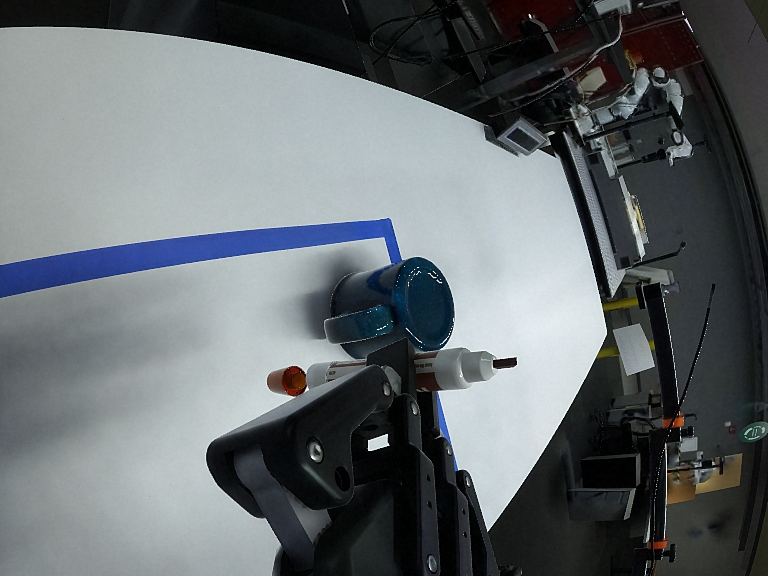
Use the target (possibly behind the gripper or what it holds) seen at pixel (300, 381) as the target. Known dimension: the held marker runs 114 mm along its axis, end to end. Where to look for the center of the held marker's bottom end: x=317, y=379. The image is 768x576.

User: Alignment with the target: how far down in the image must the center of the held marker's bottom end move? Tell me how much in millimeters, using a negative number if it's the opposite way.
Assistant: 0.7
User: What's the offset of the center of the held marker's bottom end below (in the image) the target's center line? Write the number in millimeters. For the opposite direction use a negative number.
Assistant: -0.7
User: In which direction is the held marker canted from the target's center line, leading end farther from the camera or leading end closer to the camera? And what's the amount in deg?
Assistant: Closer, 4°
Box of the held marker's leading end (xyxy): [305, 362, 329, 395]
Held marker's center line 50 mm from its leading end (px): x=388, y=374
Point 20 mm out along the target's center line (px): x=320, y=380
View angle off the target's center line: 34°
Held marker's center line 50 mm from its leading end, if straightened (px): x=382, y=374
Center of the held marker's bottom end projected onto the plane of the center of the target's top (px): x=299, y=379
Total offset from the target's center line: 0.8 mm
